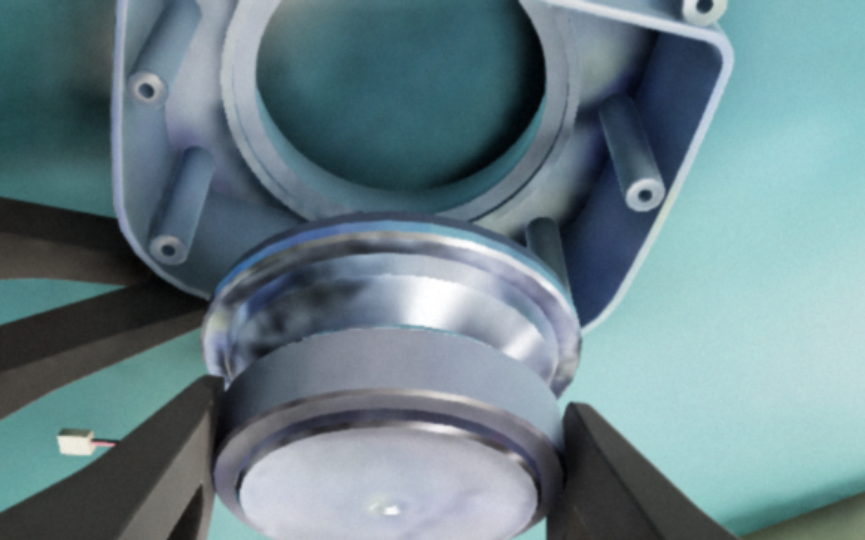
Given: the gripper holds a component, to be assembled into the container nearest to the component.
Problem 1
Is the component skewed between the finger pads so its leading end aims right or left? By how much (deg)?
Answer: 3 degrees left
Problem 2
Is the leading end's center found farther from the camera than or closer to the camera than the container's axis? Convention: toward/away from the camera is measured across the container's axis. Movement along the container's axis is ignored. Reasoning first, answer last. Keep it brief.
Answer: Leading end at [392, 340], container at [397, 175]
Gap along the axis ≈ 15.1 mm
Pushed straight in, it lands at [393, 277]
Its miss has a component of 102.1 px farther from the camera
Scale that way ≈ 5.65 px/mm
Offset = 102.1 / 5.65 = 18.1 mm
=> farther
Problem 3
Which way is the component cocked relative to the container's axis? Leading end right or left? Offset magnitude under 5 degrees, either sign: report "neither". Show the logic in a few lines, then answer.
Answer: Leading end at [392, 340]
20 mm back along its center line: [389, 463]
If it were straight, that would be at [388, 443]
The difference has a component of 1.5 px right
At about 7.79 px/mm, that's 1.5 / 7.79 = 0.2 mm
Its rear end leans asin(0.2 / 20) = 1° that way, so its leading end points left
=> neither
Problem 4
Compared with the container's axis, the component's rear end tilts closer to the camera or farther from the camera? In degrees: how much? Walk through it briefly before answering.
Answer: Leading end at [392, 340]
20 mm back along its center line: [389, 463]
If it were straight, that would be at [388, 443]
The difference has a component of 22.7 px farther from the camera
At about 5.29 px/mm, that's 22.7 / 5.29 = 4.3 mm
Its rear end leans asin(4.3 / 20) = 12° that way, so its leading end points closer to the camera
=> 12 degrees farther
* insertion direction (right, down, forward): [0.00, -0.66, 0.75]
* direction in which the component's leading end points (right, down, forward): [0.00, -0.81, 0.59]
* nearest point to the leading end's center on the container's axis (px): [396, 235]
